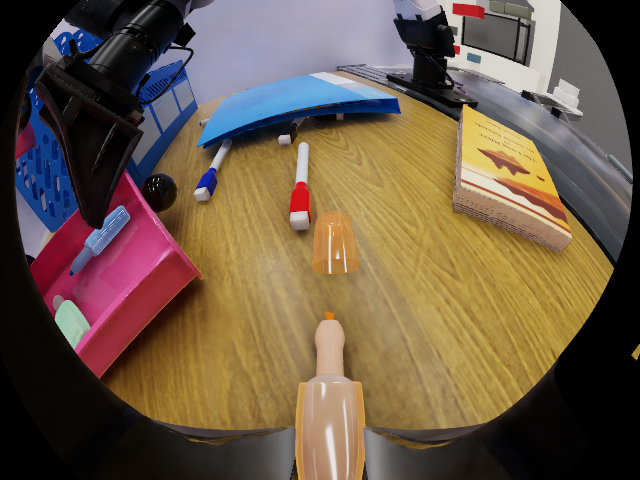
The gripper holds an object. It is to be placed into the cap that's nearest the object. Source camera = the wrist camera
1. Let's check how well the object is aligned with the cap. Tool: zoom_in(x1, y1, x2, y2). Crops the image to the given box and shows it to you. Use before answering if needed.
zoom_in(250, 200, 470, 420)
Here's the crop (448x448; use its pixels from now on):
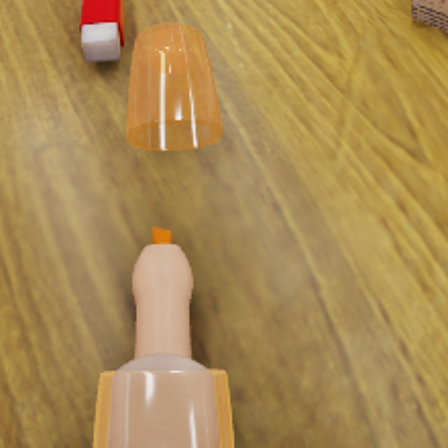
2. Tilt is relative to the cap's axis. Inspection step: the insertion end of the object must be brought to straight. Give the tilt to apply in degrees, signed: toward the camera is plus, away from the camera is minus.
2°
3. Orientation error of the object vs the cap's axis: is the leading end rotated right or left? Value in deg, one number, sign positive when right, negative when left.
1
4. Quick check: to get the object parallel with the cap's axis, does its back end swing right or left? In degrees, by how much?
Right, 1°
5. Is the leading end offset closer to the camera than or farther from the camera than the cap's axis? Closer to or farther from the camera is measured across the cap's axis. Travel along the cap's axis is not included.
Closer
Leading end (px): (161, 227)
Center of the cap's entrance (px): (174, 135)
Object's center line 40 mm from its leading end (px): (163, 405)
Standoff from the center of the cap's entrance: 26 mm
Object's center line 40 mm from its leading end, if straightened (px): (166, 405)
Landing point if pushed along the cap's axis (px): (158, 131)
